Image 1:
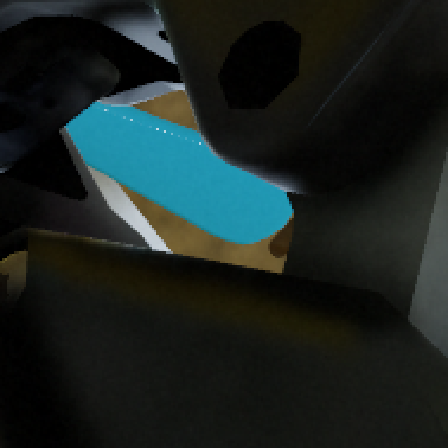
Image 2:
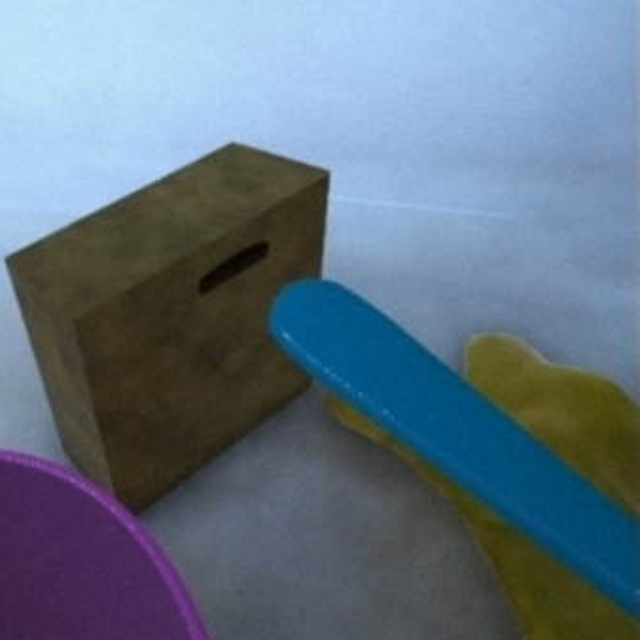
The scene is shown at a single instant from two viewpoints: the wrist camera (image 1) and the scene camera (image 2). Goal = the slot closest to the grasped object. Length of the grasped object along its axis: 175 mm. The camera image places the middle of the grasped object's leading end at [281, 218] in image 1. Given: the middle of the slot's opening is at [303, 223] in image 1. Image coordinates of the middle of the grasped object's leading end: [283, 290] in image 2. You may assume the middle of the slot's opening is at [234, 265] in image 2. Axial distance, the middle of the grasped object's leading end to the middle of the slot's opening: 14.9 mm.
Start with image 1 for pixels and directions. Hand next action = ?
Swing the grasped object's rear end 7° toward the bottom of the picture and 16° nearer to the camera, pivoting on its leading end. Then guide it straight in.
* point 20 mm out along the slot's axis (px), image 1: [271, 215]
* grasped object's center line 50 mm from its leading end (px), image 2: [513, 468]
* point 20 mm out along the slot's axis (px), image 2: [303, 302]
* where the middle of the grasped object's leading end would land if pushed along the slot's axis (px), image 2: [233, 264]
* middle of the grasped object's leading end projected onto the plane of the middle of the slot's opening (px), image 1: [305, 224]
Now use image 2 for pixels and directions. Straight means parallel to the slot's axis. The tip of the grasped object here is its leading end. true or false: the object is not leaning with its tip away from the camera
true
